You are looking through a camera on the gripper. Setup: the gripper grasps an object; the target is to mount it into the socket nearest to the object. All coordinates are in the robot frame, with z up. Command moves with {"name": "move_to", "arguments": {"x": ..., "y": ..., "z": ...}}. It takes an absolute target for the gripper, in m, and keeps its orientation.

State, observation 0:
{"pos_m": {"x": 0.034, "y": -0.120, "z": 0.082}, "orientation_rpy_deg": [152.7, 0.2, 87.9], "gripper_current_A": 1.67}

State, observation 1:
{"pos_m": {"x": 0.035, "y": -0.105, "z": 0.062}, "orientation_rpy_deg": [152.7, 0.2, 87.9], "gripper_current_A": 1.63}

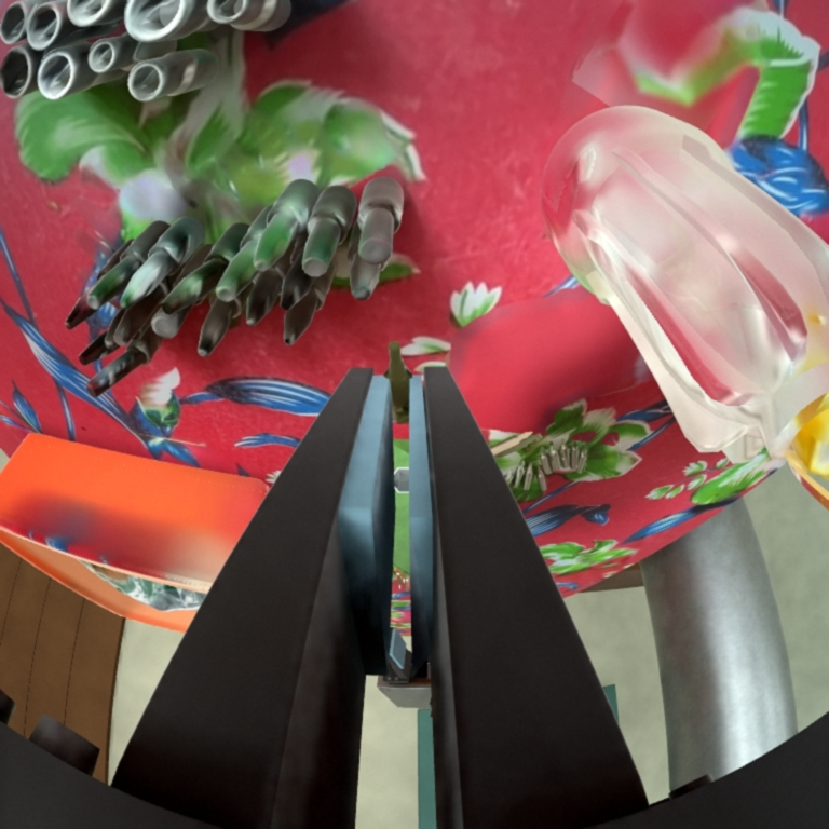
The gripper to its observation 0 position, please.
{"name": "move_to", "arguments": {"x": 0.034, "y": -0.120, "z": 0.082}}
